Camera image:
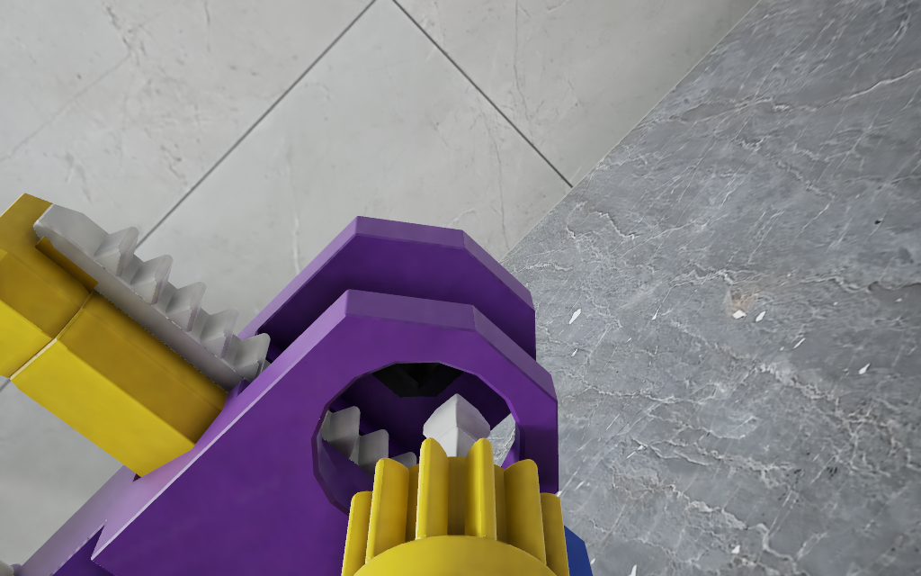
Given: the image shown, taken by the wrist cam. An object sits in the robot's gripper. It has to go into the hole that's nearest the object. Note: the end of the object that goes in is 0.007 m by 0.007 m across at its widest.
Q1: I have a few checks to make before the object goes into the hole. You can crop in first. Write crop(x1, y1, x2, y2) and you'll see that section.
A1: crop(280, 196, 660, 576)
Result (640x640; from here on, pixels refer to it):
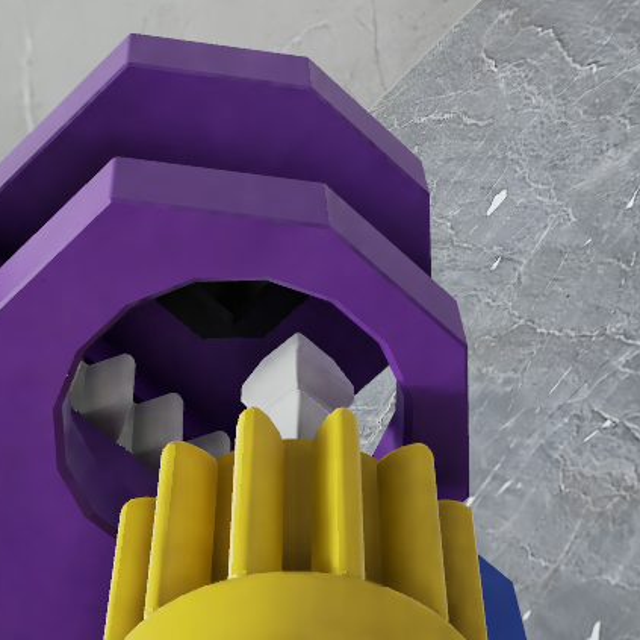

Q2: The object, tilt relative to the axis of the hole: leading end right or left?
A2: Right

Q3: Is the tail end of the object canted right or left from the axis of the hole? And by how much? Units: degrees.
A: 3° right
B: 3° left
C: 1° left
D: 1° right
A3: B

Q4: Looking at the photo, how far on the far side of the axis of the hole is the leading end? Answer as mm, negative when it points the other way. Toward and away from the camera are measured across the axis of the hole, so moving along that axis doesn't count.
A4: -1.7

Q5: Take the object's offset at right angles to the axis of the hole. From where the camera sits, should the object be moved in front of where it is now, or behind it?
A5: behind

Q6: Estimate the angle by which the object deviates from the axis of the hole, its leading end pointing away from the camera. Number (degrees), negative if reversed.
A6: -5

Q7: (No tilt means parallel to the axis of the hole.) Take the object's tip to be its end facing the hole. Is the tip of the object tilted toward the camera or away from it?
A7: toward
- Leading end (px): (298, 359)
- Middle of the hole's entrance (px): (231, 270)
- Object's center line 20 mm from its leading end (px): (296, 519)
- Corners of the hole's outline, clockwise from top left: (175, 270), (231, 221), (286, 269), (230, 318)
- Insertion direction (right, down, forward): [-0.05, -0.43, 0.90]
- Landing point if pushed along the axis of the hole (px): (288, 251)
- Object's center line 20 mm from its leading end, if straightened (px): (310, 499)
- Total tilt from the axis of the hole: 6°
